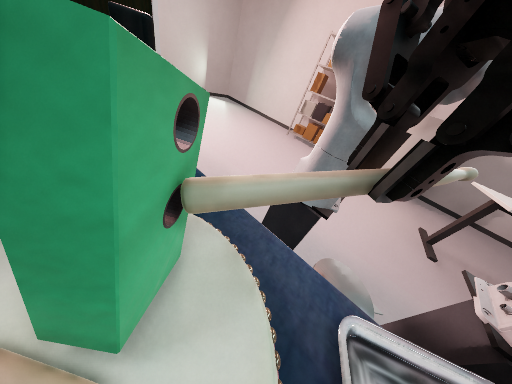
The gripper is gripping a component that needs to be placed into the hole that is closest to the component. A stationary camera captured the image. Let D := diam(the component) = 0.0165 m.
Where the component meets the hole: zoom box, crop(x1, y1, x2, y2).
crop(110, 130, 280, 300)
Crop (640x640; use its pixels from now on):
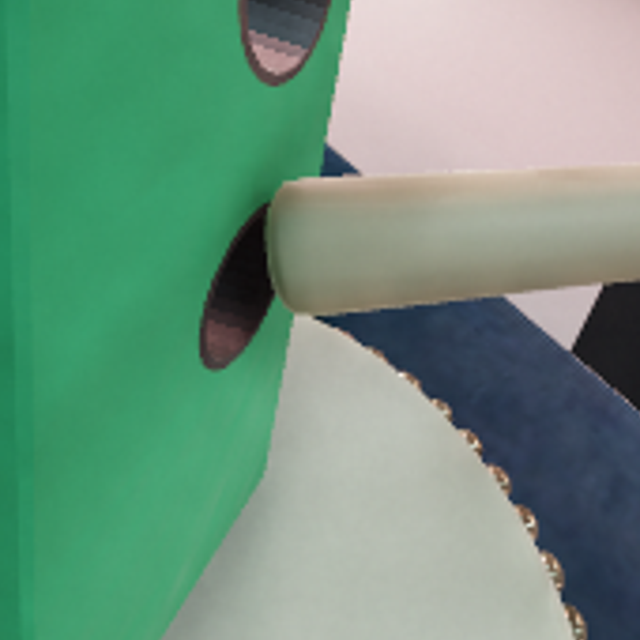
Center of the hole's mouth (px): (250, 284)
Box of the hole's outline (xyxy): [206, 211, 286, 360]
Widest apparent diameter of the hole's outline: 159 px
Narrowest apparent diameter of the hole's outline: 56 px
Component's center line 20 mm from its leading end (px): (444, 236)
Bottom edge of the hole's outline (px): (221, 360)
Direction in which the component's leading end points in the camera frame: [-0.95, 0.08, -0.30]
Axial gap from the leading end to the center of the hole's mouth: 2.9 mm
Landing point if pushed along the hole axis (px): (249, 243)
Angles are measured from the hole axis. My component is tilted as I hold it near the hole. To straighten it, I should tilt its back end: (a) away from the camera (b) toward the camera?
b
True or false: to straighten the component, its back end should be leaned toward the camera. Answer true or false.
true
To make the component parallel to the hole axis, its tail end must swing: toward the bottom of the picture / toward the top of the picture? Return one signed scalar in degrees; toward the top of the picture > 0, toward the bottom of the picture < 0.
-23
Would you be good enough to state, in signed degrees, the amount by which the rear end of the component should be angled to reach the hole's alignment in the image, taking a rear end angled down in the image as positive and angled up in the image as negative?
+23°
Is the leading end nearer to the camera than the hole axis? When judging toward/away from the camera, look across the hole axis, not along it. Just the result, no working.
Yes
